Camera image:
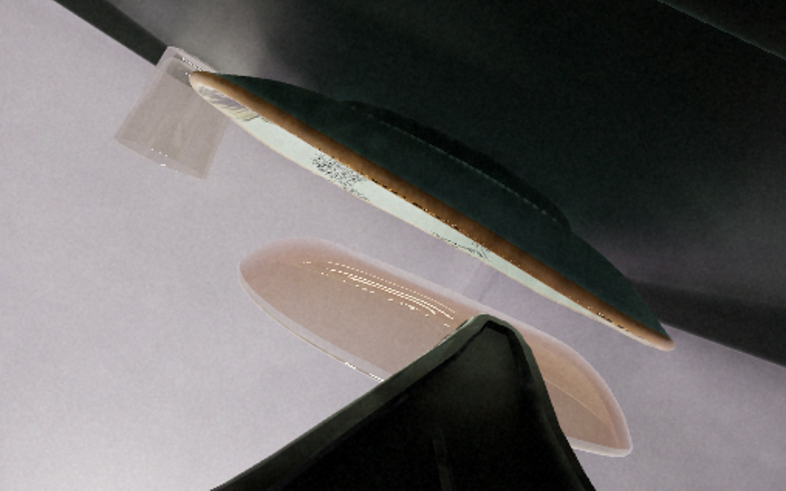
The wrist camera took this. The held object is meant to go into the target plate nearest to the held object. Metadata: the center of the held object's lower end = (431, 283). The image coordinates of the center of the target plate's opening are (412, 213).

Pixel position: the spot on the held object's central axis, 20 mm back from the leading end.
(412, 328)
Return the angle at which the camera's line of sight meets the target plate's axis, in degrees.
87°
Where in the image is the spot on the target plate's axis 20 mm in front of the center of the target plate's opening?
(392, 251)
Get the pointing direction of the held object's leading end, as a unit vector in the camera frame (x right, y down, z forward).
[0.39, -0.92, 0.03]
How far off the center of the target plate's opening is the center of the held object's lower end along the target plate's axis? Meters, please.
0.0232 m
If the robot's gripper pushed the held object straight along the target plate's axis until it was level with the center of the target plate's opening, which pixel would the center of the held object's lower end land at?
(457, 235)
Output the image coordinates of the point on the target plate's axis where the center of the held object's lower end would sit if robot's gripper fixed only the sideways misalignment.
(389, 257)
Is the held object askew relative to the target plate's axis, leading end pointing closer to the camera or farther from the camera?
farther
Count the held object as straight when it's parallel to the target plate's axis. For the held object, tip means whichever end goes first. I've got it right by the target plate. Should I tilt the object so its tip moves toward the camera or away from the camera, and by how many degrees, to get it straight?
Tip toward the camera, 4°
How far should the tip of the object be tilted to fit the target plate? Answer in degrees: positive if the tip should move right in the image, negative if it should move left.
+6°
